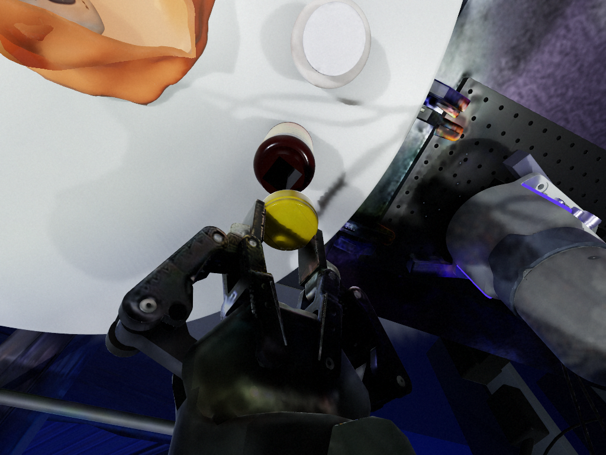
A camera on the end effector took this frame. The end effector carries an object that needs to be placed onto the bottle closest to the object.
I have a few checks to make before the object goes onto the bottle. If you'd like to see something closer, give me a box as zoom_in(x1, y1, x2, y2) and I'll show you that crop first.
zoom_in(190, 110, 340, 260)
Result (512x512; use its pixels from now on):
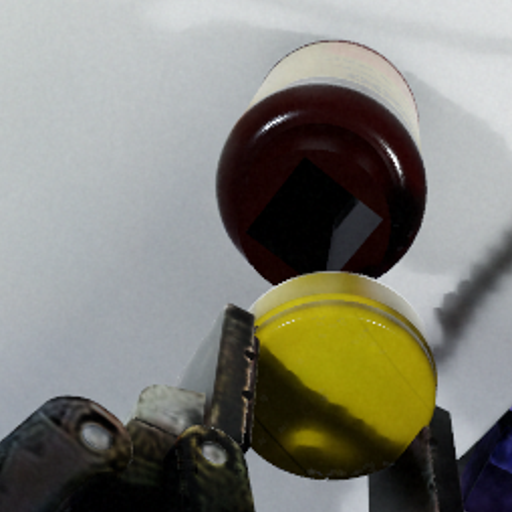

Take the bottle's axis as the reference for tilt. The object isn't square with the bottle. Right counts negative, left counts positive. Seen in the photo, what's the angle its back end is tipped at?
-5°

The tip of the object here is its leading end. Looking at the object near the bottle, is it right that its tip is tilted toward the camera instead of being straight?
Yes

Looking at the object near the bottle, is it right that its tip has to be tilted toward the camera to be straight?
No

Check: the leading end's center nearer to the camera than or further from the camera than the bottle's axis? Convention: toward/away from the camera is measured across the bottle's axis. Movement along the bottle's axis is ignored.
Further

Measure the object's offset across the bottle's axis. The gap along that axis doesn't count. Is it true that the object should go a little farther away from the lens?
No
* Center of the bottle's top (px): (313, 225)
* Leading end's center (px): (332, 360)
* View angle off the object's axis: 32 degrees
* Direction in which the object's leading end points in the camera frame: [-0.06, -0.56, 0.83]
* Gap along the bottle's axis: 23.0 mm
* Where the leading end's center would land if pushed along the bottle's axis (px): (337, 316)
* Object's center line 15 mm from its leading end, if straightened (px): (328, 393)
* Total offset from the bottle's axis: 21.2 mm
